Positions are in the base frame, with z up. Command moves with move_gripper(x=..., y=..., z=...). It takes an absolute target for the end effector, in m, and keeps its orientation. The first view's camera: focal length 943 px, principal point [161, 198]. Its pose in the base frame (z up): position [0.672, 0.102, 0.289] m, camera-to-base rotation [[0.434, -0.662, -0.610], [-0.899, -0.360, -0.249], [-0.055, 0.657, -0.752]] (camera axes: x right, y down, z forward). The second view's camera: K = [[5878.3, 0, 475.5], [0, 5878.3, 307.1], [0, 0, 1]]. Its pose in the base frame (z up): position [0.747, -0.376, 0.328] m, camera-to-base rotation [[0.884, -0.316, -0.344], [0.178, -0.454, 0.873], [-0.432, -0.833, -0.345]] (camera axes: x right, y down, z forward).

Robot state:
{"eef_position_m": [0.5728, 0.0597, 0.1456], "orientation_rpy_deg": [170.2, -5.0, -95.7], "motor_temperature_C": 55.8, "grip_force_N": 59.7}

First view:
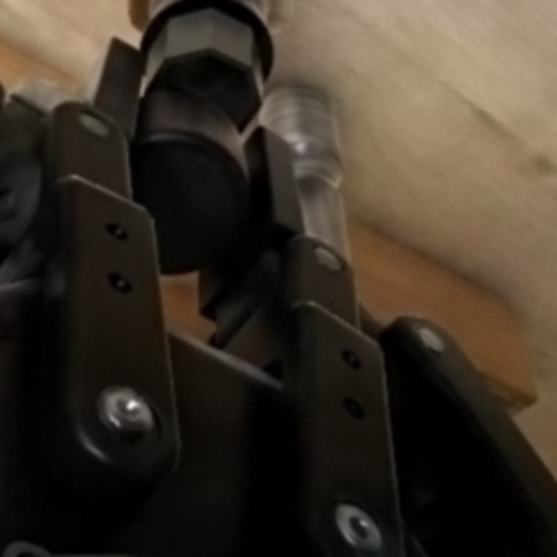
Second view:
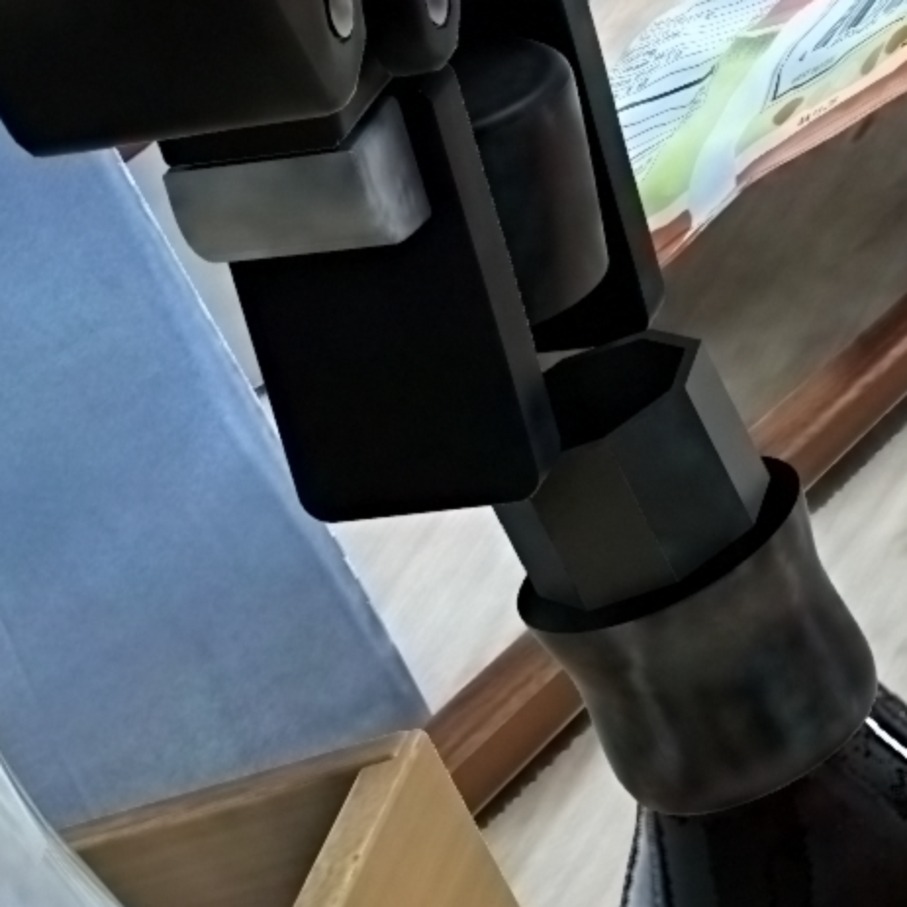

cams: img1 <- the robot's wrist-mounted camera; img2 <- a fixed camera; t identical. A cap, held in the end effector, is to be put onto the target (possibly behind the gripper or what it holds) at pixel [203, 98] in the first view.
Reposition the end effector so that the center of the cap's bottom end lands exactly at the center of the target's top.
move_gripper(x=0.5799, y=0.0568, z=0.1334)
